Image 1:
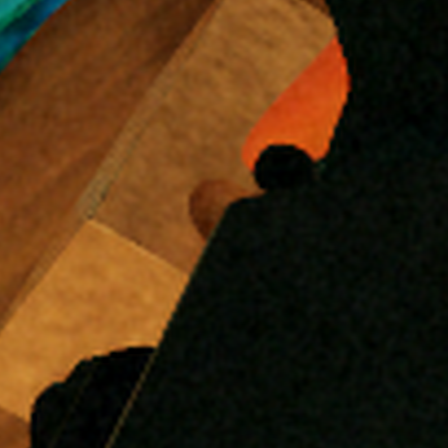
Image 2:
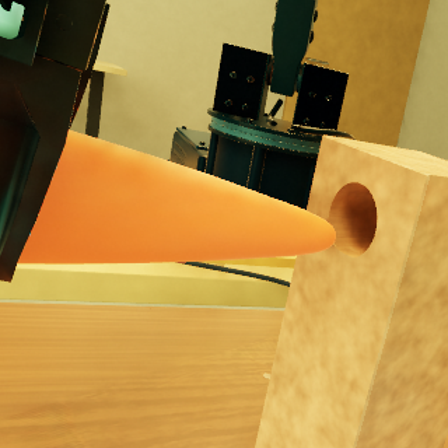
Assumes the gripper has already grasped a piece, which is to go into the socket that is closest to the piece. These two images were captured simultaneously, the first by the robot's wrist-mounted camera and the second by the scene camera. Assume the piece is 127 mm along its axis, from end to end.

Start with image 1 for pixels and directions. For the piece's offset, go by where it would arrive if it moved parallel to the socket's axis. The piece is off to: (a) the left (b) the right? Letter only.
a
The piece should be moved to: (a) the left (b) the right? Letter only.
b
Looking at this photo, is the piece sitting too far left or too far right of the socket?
It's sitting too far left.
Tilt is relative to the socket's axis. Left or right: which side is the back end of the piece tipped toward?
Right
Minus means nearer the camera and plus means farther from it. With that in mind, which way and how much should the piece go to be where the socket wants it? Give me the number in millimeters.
-2 mm
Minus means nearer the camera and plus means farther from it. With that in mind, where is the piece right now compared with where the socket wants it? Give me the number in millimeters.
+2 mm
